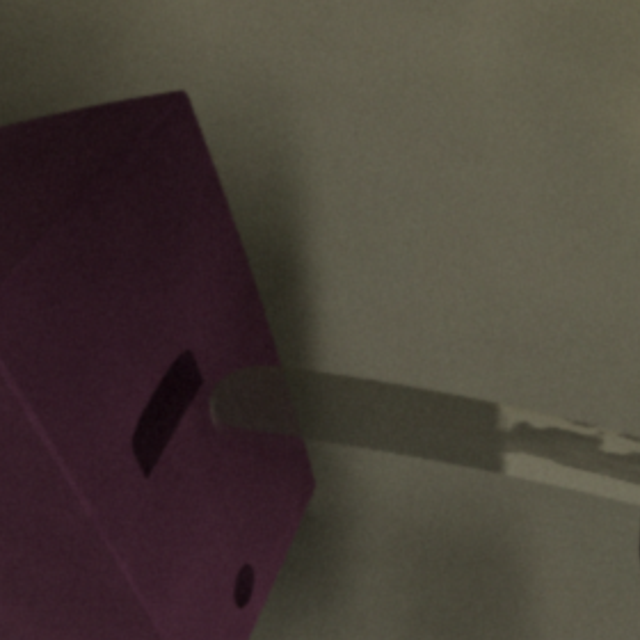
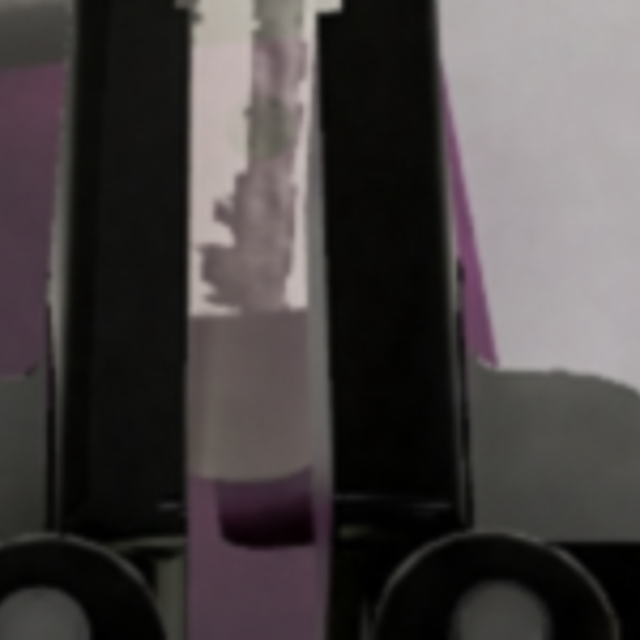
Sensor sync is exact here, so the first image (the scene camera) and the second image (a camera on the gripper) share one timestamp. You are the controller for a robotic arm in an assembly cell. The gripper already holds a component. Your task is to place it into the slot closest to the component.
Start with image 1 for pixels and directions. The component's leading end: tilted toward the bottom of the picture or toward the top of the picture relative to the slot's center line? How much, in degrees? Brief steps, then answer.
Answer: Leading end at (215, 392)
30 mm back along its center line: (487, 446)
If it were straight, that would be at (488, 419)
The difference has a component of 27.1 px toward the bottom of the picture
At about 10.14 px/mm, that's 27.1 / 10.14 = 2.7 mm
Its rear end leans asin(2.7 / 30) = 5° that way, so its leading end points toward the top of the picture
Final answer: up, 5°

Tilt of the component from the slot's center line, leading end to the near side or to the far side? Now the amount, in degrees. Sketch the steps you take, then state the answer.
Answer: Leading end at (215, 392)
30 mm back along its center line: (487, 446)
If it were straight, that would be at (488, 419)
The difference has a component of 3.1 px to the far side
At about 1.49 px/mm, that's 3.1 / 1.49 = 2.1 mm
Its rear end leans asin(2.1 / 30) = 4° that way, so its leading end points to the near side
Final answer: near side, 4°

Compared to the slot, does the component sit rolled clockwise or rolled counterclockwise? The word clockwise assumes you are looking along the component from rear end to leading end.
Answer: clockwise

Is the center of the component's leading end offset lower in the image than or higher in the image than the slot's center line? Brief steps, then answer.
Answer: Leading end at (215, 392), slot at (167, 407)
Gap along the axis ≈ 2.4 mm
Pushed straight in, it lands at (196, 391)
Its miss has a component of 17.3 px toward the top of the picture
Scale that way ≈ 9.08 px/mm
Offset = 17.3 / 9.08 = 1.9 mm
Final answer: higher

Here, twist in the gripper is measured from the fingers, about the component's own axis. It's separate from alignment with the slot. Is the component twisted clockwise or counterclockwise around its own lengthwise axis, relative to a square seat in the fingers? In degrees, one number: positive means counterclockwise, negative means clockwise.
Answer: -2

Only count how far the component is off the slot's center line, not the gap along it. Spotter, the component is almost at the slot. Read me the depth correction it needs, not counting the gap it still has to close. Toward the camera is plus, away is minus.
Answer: +6.2 mm
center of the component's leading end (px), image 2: (238, 469)
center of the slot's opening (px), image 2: (315, 505)
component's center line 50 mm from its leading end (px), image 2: (254, 149)
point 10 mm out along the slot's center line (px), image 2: (322, 468)
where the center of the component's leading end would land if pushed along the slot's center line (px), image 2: (237, 477)

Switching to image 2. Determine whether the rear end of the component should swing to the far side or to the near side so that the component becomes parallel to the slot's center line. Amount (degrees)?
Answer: near side, 6°

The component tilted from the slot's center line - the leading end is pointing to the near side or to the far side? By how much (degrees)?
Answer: near side, 6°
